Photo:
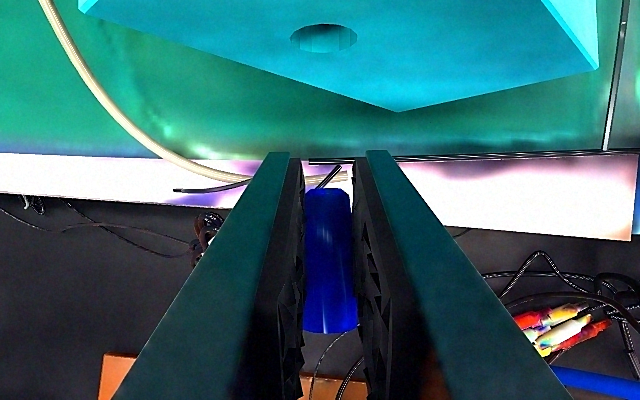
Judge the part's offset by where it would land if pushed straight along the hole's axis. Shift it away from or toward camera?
Toward
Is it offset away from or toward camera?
Away
